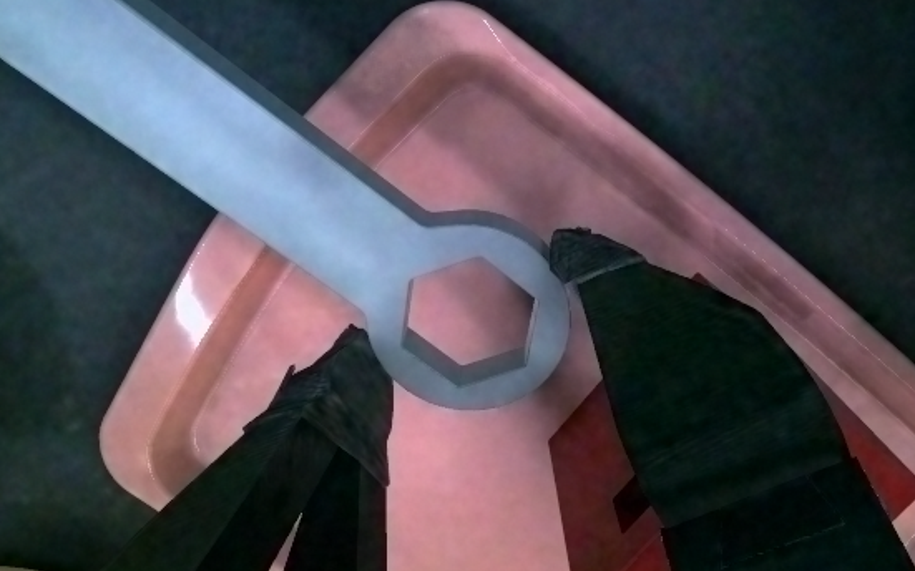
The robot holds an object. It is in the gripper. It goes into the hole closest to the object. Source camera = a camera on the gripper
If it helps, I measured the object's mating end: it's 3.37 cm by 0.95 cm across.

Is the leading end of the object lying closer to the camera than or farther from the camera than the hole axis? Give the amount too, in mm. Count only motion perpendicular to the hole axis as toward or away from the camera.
farther, 4.3 mm
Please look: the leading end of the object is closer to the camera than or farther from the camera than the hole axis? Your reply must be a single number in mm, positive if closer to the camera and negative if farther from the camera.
-4.3
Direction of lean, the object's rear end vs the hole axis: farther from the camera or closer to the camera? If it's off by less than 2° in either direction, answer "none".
none
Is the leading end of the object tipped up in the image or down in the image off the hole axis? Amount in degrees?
0°
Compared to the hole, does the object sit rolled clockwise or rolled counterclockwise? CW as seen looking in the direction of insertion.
clockwise
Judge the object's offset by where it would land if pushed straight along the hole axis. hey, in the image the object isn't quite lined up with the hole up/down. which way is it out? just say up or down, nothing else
down
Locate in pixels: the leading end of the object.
(546, 368)
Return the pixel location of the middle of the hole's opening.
(678, 451)
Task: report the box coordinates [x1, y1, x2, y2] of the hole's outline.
[612, 368, 753, 535]
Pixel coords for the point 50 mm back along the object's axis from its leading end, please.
(331, 211)
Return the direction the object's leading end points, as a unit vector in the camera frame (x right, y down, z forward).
[0.77, 0.58, 0.25]
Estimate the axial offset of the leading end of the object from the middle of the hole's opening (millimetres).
30.7 mm
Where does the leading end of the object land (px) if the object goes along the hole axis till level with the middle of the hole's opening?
(663, 453)
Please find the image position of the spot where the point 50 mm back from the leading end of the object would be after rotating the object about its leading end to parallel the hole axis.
(332, 210)
